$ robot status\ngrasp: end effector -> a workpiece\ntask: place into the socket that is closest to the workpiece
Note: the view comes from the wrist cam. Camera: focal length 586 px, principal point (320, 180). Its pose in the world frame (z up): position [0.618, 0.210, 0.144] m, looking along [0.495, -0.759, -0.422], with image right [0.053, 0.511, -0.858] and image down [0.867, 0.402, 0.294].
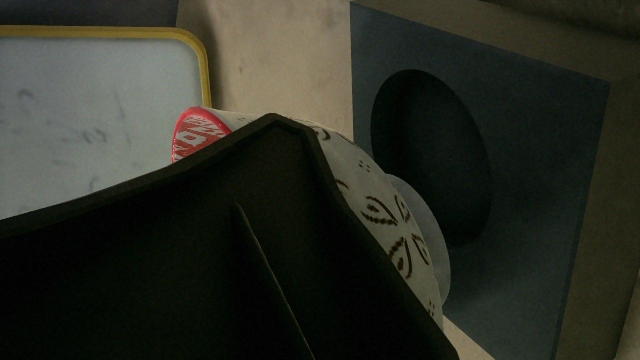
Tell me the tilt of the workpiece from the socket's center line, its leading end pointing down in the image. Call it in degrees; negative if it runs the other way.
1

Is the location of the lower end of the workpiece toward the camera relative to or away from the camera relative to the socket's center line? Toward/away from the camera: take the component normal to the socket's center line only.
away

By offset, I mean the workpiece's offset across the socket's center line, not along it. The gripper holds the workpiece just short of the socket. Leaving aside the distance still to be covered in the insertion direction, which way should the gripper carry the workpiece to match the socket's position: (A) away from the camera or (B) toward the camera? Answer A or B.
B

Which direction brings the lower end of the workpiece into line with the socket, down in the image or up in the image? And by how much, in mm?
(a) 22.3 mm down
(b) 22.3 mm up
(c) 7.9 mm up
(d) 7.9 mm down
b

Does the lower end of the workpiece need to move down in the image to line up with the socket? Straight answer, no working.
no

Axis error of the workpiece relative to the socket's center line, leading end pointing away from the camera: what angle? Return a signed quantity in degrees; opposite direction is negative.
0

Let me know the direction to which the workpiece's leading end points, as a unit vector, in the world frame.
[0.01, 0.01, -1.00]

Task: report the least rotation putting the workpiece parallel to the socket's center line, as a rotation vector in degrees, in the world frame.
[0, 1, 0]

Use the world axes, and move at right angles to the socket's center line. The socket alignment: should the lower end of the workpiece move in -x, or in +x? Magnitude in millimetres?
25.4 mm -x
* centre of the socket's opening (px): (423, 161)
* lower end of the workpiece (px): (403, 242)
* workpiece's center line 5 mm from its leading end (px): (391, 247)
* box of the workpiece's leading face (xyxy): [362, 172, 452, 311]
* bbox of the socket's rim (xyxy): [370, 69, 491, 249]
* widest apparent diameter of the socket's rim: 187 px
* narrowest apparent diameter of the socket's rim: 109 px
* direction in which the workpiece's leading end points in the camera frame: [0.86, -0.28, 0.42]
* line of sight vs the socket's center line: 55 degrees
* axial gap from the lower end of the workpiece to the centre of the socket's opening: 11.0 mm
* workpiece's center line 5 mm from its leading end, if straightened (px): (391, 247)
